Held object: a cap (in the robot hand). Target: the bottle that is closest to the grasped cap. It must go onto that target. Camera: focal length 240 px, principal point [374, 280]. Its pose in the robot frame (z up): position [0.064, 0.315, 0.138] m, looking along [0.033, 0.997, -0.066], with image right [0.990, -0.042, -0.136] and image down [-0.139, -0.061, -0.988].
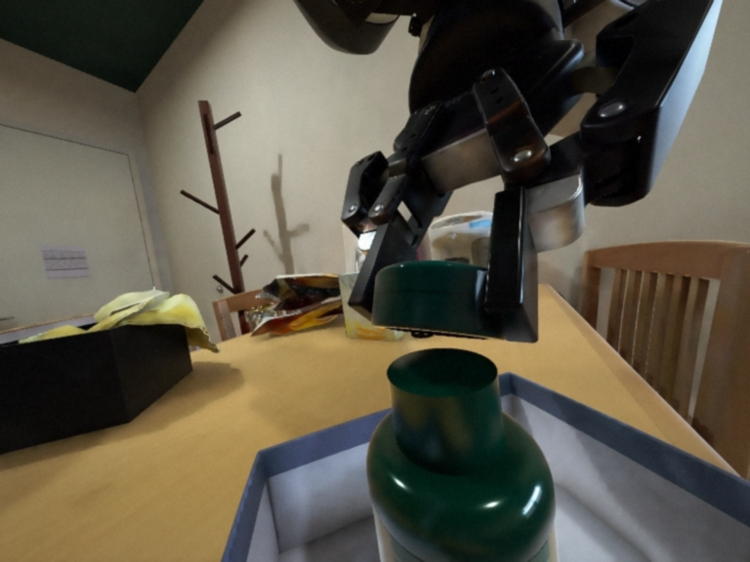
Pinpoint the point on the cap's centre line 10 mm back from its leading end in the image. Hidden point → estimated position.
[435, 301]
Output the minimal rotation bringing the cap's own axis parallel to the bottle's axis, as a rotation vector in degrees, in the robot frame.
[16, -15, 0]
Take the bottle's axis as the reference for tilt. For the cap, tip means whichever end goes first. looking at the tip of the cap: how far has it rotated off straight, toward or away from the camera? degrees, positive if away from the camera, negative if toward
-19°
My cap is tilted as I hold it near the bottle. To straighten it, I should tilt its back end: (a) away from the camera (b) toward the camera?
b
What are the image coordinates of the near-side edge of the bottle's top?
[442, 397]
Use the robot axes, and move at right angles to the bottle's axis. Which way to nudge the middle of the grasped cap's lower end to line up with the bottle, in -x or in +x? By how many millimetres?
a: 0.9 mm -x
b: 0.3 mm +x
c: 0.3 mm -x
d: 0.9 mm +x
a
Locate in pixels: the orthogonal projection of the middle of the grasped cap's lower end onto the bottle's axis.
[435, 338]
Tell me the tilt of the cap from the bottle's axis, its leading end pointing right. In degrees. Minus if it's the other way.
-10
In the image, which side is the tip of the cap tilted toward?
Left
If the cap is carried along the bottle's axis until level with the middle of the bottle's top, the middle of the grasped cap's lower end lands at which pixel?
[437, 360]
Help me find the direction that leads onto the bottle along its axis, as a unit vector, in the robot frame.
[0.00, 0.00, -1.00]
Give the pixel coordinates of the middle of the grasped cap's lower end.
[433, 333]
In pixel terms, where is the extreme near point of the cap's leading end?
[438, 331]
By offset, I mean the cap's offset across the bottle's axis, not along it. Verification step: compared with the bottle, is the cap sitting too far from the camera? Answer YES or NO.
YES
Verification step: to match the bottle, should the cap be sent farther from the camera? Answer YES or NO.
NO
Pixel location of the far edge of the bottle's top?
[436, 348]
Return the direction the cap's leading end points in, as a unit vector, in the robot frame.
[-0.25, -0.27, -0.93]
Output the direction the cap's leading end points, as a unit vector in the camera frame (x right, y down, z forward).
[-0.11, 0.97, -0.22]
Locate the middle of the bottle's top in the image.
[438, 367]
